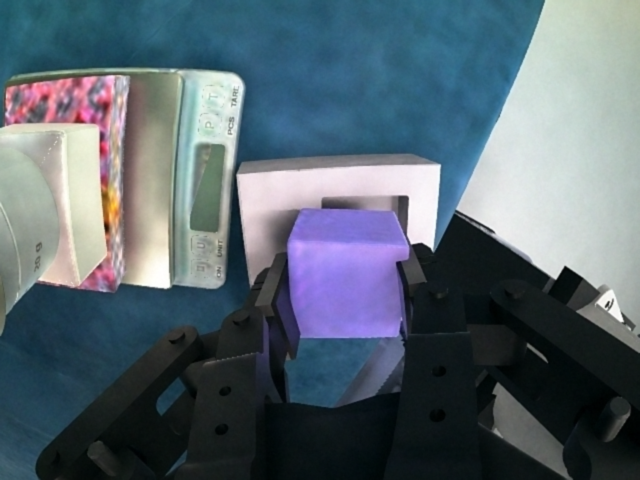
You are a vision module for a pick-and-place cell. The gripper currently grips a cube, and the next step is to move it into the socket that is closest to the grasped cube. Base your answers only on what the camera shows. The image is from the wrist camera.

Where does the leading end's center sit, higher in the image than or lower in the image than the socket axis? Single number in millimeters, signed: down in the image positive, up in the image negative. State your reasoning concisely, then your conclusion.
Leading end at (347, 249), socket at (365, 236)
Gap along the axis ≈ 5.9 mm
Pushed straight in, it lands at (344, 243)
Its miss has a component of 5.7 px down in the image
Scale that way ≈ 2.16 px/mm
Offset = 5.7 / 2.16 = 2.6 mm
So: 2.6
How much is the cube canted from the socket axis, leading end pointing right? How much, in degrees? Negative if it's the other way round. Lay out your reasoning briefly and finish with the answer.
Leading end at (347, 249)
30 mm back along its center line: (348, 287)
If it were straight, that would be at (368, 285)
The difference has a component of 20.0 px left
At about 2.93 px/mm, that's 20.0 / 2.93 = 6.8 mm
Its rear end leans asin(6.8 / 30) = 13° that way, so its leading end points right
So: 13
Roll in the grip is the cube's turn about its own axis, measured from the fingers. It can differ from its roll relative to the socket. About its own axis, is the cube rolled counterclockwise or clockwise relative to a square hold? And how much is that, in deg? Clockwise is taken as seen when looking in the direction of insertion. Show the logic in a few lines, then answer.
Across its leading end, its midline runs from (301, 249) to (393, 249)
Square in the fingers, that would run from (302, 256) to (393, 241)
So it's rolled about 10° clockwise
So: Clockwise, 10 degrees
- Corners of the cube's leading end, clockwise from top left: (299, 207), (395, 207), (390, 286), (303, 286)
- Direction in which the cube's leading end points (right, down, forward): [0.07, -0.40, 0.92]
